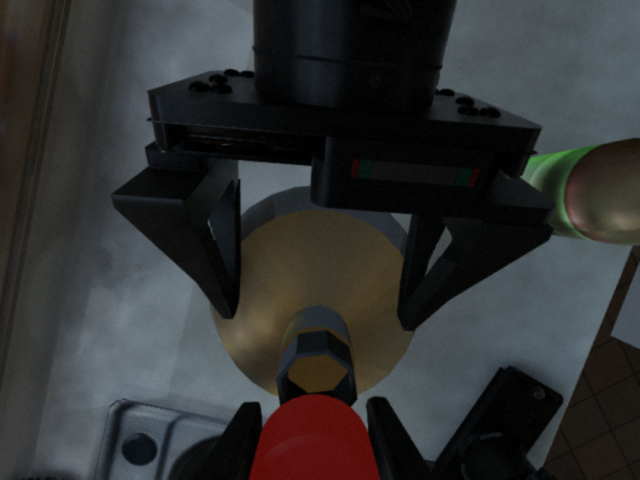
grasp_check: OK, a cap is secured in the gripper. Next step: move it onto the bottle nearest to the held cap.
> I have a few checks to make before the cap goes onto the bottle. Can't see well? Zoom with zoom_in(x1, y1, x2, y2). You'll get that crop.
zoom_in(210, 280, 410, 480)
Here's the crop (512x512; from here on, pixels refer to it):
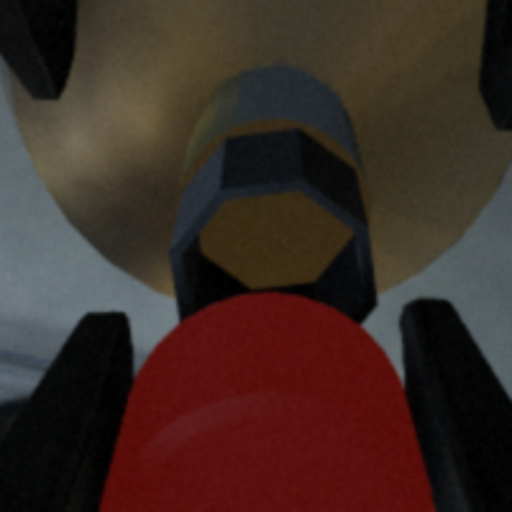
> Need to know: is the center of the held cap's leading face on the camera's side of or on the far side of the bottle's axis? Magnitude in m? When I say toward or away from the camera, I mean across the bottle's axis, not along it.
Far side, 0.011 m
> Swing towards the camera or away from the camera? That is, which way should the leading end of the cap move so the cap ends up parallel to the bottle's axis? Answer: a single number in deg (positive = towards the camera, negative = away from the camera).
6
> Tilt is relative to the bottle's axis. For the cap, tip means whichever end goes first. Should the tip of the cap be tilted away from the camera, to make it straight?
No
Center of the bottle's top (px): (274, 279)
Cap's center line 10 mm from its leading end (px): (267, 488)
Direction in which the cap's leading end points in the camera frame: [-0.02, -0.01, 1.00]
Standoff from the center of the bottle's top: 0.011 m
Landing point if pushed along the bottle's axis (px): (267, 361)
